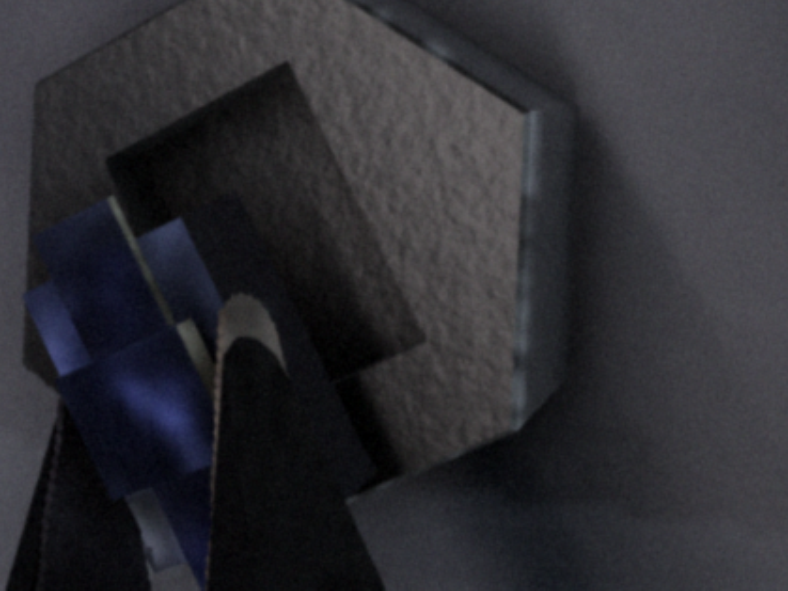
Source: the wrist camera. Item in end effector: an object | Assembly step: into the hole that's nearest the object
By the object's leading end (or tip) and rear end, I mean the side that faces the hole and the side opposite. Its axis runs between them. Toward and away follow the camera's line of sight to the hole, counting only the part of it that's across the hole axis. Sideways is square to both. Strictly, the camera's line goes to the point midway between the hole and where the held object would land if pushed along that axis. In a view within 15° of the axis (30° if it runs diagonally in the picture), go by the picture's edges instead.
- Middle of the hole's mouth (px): (258, 247)
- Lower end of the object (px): (221, 364)
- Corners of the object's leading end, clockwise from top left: (80, 265), (236, 189), (376, 473), (207, 529)
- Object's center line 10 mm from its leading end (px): (159, 405)
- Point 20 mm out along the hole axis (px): (174, 271)
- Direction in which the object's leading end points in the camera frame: [0.56, -0.18, 0.81]
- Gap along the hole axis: 4.2 mm
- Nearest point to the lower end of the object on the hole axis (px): (242, 251)
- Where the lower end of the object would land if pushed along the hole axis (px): (237, 357)

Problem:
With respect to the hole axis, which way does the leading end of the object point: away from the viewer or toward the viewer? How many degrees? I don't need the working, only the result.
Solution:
Toward, 14°

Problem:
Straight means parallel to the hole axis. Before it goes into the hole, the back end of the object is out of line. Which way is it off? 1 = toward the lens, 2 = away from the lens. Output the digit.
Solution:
2

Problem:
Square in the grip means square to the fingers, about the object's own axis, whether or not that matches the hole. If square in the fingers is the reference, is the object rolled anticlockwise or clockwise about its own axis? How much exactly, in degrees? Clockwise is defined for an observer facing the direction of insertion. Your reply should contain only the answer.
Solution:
Clockwise, 1°

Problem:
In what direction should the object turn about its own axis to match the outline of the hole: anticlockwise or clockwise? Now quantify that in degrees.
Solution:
Anticlockwise, 2°

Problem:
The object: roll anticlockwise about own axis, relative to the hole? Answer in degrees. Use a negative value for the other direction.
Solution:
-2

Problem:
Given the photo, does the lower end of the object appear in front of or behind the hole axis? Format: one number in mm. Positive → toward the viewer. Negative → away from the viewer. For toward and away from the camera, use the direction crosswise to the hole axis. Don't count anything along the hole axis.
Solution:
-5.5

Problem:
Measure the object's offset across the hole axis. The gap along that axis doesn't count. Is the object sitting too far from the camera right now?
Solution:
Yes

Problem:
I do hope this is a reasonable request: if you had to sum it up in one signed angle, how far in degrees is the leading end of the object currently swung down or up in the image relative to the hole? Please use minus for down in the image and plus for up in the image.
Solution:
+6°

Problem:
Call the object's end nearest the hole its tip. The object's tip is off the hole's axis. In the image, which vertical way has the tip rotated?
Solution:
Up

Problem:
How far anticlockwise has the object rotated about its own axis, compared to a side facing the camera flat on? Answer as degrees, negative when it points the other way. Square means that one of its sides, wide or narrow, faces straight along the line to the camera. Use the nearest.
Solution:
-9

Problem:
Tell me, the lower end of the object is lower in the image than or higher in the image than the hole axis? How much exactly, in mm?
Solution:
Lower, 8.4 mm

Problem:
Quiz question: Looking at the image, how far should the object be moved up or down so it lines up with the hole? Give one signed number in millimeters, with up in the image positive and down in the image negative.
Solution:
+8.4 mm
